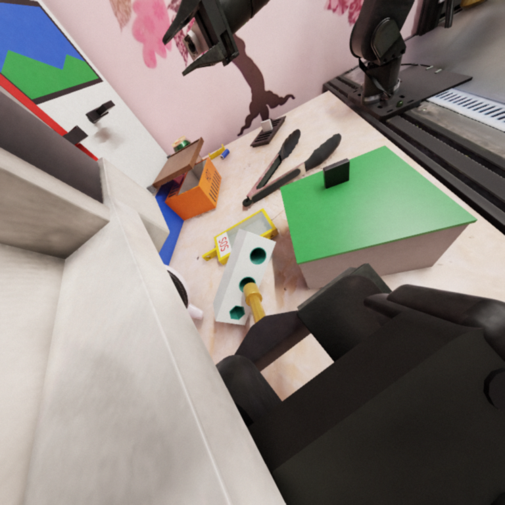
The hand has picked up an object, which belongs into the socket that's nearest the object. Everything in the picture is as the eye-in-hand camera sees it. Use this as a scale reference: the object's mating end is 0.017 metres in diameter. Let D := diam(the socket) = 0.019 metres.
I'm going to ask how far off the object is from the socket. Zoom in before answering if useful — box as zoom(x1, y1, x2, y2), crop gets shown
zoom(200, 240, 300, 340)
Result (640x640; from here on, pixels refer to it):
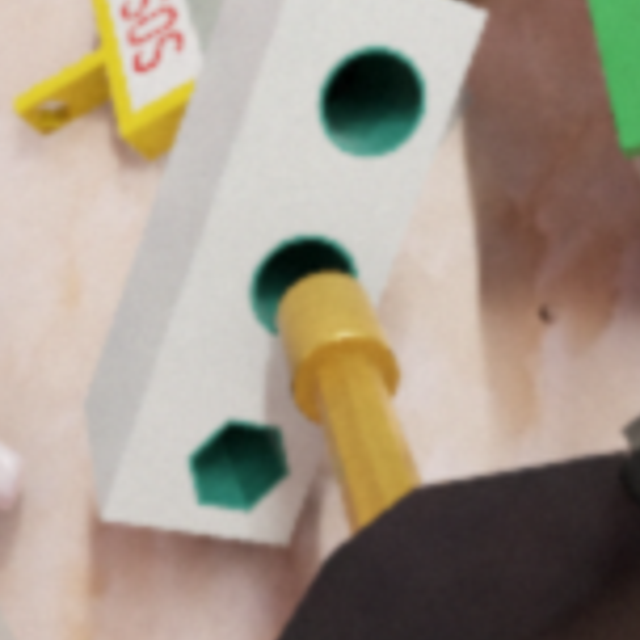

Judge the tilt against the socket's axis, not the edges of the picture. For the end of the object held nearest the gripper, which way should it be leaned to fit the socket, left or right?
right

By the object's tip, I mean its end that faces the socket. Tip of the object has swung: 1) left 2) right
2

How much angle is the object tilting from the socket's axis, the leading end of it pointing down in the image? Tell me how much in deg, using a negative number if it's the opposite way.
-5

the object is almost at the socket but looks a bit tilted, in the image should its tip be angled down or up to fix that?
its tip should be angled down.

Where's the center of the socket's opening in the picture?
(304, 287)

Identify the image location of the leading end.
(323, 310)

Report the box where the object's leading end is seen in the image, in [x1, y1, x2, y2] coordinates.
[276, 268, 368, 351]

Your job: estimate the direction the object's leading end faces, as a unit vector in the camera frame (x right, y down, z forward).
[-0.18, -0.30, 0.94]

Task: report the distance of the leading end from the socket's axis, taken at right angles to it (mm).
1.7 mm
